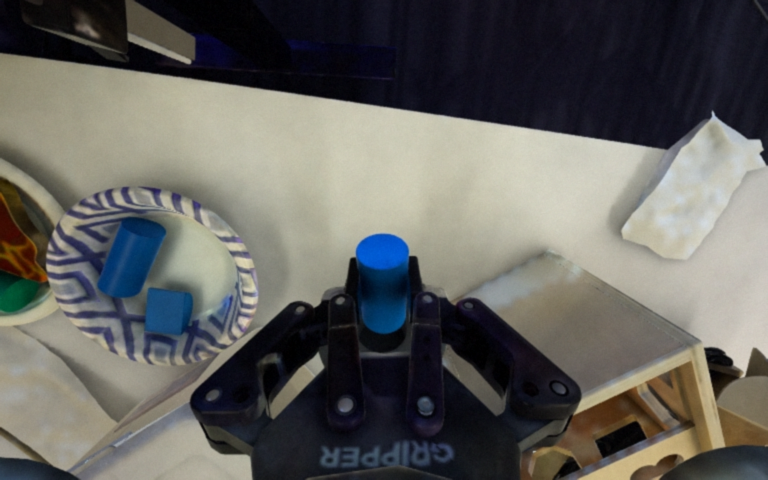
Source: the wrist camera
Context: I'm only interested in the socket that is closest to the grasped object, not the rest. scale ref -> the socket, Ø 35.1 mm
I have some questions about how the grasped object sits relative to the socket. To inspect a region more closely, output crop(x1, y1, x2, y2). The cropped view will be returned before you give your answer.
crop(300, 220, 460, 380)
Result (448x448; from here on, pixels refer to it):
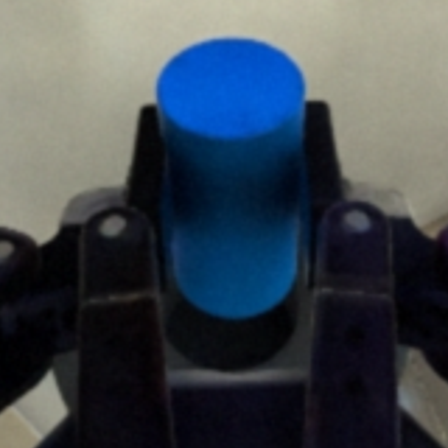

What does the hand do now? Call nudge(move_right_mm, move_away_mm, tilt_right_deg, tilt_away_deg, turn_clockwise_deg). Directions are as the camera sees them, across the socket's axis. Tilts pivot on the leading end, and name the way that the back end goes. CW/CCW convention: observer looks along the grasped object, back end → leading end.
nudge(-1.8, -3.8, 1, -7, 0)

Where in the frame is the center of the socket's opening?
x=228, y=302

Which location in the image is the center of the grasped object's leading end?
x=235, y=265

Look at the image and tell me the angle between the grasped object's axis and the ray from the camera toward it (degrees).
35 degrees

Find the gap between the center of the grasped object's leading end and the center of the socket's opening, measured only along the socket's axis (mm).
11.3 mm

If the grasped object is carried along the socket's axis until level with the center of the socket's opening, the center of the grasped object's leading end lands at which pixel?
x=235, y=287
